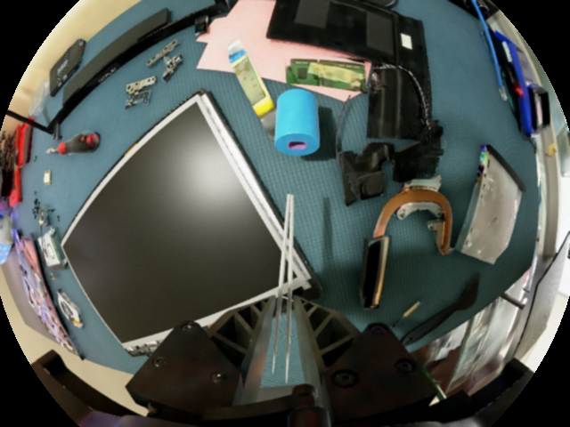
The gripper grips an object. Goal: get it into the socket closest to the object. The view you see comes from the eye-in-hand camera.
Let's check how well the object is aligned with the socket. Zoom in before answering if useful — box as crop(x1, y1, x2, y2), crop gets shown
crop(190, 100, 340, 250)
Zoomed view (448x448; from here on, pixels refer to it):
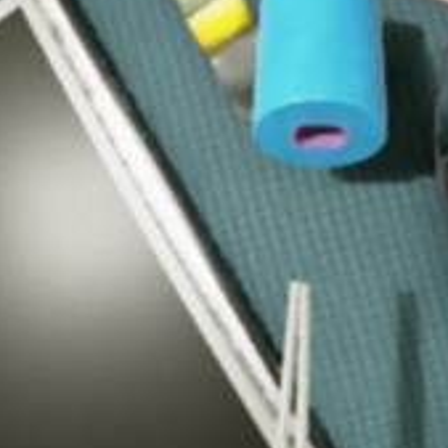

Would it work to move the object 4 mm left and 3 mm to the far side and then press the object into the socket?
Not yet. That move goes the wrong way. Swing the object's tail end 7° to the near side, pivoting on its leading end. Shift the object 4 mm right and 3 mm to the far side. Then push it straight in.
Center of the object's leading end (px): (300, 283)
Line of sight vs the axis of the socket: 59°
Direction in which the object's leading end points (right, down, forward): [0.05, -1.00, 0.08]
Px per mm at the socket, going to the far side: 2.4
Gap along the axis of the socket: 34 mm
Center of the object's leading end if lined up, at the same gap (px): (318, 288)
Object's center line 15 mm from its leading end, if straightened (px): (298, 362)
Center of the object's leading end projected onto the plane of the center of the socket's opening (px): (303, 127)
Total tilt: 8°
